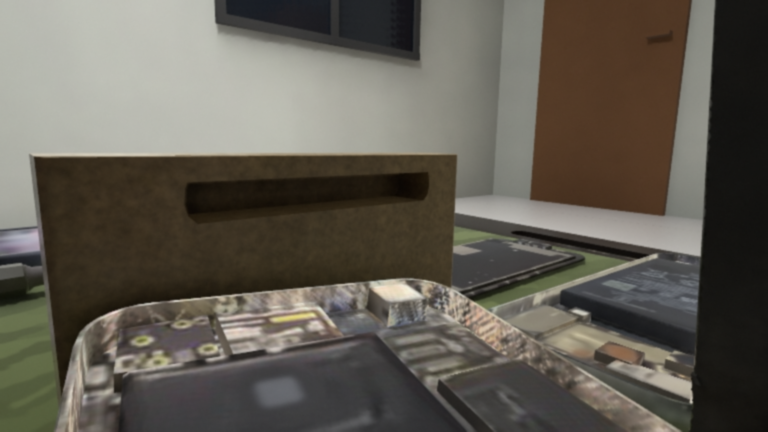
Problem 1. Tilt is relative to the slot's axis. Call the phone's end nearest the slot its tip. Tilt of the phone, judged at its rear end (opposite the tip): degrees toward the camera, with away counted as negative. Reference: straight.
9°
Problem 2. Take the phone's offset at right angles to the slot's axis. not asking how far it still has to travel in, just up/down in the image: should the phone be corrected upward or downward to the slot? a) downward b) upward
b
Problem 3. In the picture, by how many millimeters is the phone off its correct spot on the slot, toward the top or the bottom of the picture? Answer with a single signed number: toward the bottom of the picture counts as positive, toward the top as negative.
+24.8 mm
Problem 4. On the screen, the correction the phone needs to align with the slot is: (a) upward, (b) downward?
(a) upward
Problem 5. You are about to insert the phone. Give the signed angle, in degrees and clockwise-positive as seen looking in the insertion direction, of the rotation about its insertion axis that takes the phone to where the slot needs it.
-3°
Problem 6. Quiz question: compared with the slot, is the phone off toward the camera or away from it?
Toward it
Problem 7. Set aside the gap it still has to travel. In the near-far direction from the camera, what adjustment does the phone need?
Move it farther from the camera.
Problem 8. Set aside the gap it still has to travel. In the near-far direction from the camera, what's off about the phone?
It's too near the camera.
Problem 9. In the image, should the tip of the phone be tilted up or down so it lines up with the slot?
down
